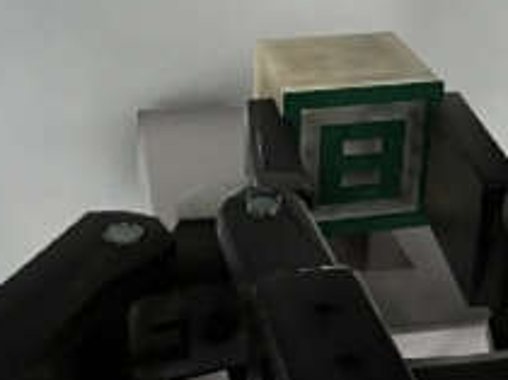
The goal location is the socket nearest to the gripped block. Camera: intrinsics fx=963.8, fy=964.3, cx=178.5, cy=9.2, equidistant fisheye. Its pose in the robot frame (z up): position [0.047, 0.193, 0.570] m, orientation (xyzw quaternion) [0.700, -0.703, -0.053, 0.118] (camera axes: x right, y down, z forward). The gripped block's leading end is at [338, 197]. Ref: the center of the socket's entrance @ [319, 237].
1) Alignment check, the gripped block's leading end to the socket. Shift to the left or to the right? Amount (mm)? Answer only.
2.9 mm left
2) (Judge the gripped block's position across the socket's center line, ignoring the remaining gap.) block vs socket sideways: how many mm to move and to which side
2.9 mm, left
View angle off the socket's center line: 63°
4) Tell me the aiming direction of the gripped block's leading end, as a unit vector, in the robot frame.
[-1.00, -0.03, -0.06]
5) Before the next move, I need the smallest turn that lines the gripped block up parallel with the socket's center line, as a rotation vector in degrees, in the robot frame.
[0, 3, -2]
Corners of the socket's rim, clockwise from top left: [233, 207], [372, 200], [415, 268], [257, 279]
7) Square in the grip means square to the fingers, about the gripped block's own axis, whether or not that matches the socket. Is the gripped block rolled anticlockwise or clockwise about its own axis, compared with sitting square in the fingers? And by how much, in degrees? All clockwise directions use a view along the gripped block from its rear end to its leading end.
6° anticlockwise
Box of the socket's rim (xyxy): [233, 200, 415, 279]
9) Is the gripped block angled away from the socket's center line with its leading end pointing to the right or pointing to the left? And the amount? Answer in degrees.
1° right
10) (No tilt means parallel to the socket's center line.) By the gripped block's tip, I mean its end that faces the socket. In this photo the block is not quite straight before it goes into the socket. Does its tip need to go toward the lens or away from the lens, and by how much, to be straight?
Toward the lens, 4°
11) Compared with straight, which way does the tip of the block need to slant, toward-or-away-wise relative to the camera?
Toward the camera
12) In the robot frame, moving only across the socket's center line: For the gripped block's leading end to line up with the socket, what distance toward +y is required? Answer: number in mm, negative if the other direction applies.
2.9
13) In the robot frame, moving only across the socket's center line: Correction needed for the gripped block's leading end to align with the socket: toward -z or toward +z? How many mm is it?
0.4 mm -z
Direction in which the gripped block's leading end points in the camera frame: [0.02, 0.95, 0.30]
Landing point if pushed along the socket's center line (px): [335, 237]
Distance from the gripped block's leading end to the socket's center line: 3.0 mm
